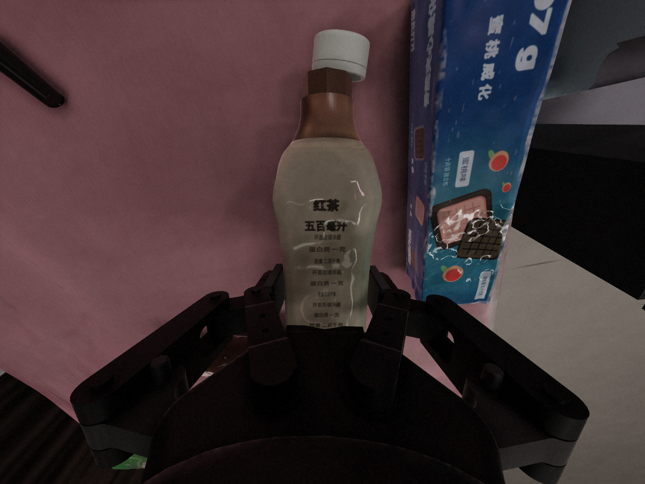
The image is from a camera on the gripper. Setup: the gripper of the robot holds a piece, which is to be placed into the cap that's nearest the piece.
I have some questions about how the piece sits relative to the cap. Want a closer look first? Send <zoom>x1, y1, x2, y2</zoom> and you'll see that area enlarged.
<zoom>180, 0, 430, 250</zoom>
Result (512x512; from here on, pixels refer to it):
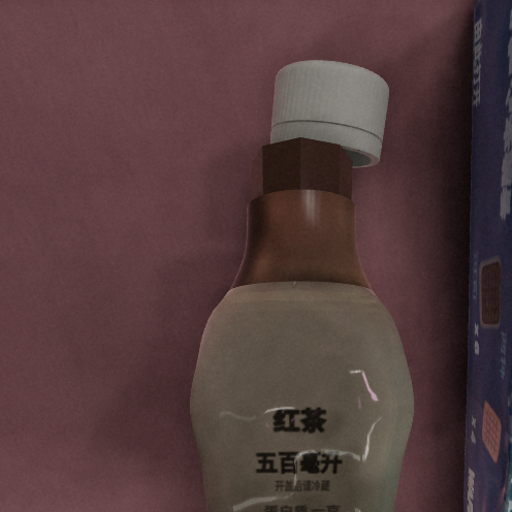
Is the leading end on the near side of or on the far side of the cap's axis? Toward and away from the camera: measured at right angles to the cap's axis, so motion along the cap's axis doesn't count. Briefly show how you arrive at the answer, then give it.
Leading end at x=301, y=162, cap at x=324, y=156
Gap along the axis ≈ 4.5 mm
Pushed straight in, it lands at x=304, y=139
Its miss has a component of 13.7 px to the near side
Scale that way ≈ 0.82 px/mm
Offset = 13.7 / 0.82 = 16.7 mm
Answer: near side
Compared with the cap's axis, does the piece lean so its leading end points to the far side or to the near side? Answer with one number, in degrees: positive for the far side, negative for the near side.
+12
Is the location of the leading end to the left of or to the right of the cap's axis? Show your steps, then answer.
Leading end at x=301, y=162, cap at x=324, y=156
Gap along the axis ≈ 4.5 mm
Pushed straight in, it lands at x=304, y=139
Its miss has a component of 22.0 px left
Scale that way ≈ 3.75 px/mm
Offset = 22.0 / 3.75 = 5.9 mm
Answer: left
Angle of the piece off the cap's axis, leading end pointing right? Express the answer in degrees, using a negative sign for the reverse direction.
-6
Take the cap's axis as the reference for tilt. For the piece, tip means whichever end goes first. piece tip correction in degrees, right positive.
6
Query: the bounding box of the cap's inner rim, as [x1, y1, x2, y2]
[277, 143, 372, 166]
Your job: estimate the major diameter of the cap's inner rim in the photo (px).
96 px
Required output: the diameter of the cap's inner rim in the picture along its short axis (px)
19 px
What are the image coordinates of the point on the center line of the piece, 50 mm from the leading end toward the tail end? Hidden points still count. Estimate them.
x=299, y=366
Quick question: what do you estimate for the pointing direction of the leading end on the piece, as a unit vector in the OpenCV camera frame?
[0.00, -0.96, -0.28]
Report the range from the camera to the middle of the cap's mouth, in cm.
15.8 cm
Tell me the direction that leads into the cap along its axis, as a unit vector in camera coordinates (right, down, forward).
[0.11, -0.87, -0.48]
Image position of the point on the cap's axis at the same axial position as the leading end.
x=322, y=175
